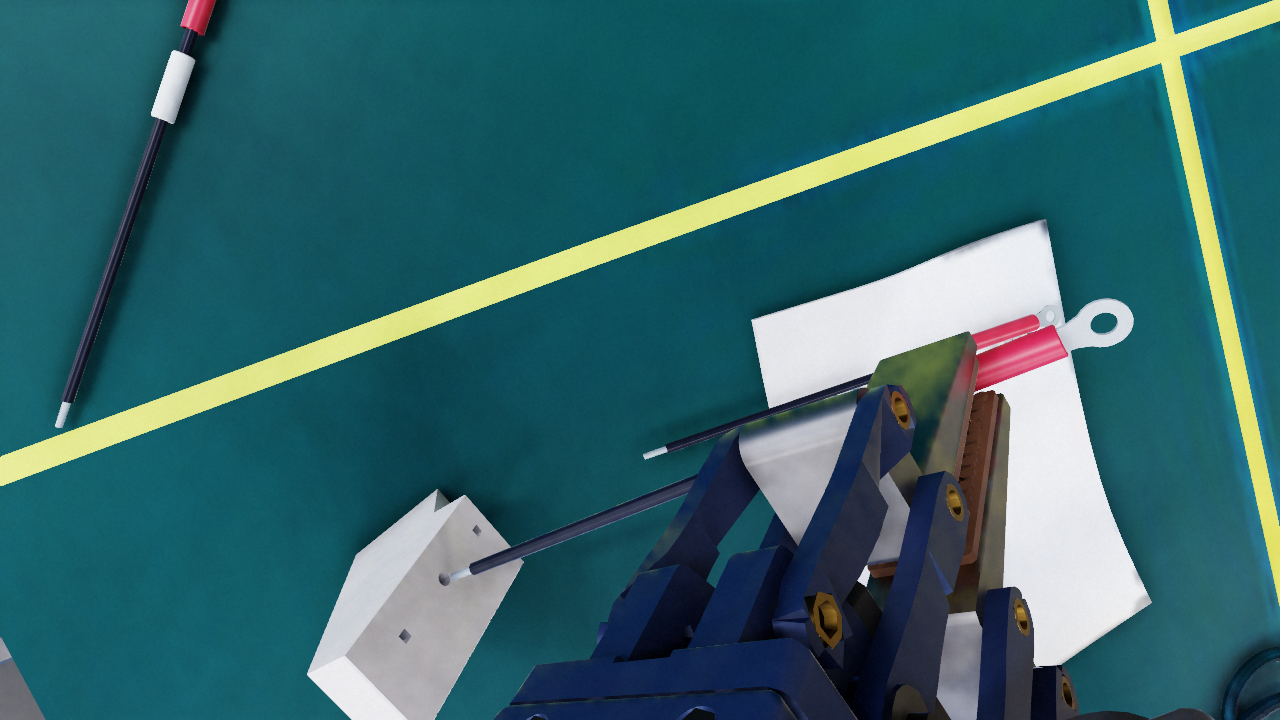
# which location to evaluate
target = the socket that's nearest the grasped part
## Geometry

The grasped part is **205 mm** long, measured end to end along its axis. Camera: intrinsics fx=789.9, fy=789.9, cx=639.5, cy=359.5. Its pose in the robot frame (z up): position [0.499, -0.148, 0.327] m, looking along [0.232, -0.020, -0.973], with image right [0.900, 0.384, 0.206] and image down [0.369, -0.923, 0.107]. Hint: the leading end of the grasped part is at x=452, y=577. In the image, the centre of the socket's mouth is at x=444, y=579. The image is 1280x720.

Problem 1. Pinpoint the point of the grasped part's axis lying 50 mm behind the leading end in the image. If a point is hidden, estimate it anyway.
x=567, y=532
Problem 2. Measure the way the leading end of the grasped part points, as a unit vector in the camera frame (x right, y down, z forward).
[-0.80, 0.39, 0.46]
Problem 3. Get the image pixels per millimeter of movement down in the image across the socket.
3.1
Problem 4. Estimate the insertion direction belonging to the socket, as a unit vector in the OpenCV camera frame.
[-0.77, 0.47, 0.44]
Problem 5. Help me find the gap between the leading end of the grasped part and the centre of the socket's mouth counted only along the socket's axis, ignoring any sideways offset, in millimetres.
2.1 mm
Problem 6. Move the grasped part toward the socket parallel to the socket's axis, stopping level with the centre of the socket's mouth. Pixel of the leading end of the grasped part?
x=448, y=579
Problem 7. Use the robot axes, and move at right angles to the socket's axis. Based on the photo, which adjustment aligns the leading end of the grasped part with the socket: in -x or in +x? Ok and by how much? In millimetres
-x, 1.4 mm
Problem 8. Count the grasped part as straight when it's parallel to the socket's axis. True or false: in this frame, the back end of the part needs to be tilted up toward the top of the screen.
True
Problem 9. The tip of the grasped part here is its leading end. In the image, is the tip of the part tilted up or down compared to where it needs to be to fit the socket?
up
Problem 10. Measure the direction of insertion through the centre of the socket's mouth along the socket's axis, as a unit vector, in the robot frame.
[-0.41, -0.73, -0.54]
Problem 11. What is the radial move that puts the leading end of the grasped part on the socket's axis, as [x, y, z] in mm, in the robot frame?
[-1.4, 0.1, 1.0]
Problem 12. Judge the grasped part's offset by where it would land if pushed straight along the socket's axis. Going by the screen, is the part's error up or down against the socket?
The error is down on the screen.
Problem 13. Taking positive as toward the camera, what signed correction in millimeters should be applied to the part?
+1.6 mm
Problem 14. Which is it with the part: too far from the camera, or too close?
Too far from the camera, 1.6 mm.
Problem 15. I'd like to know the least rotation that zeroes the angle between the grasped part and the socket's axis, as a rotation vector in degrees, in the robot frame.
[-3, -1, 3]
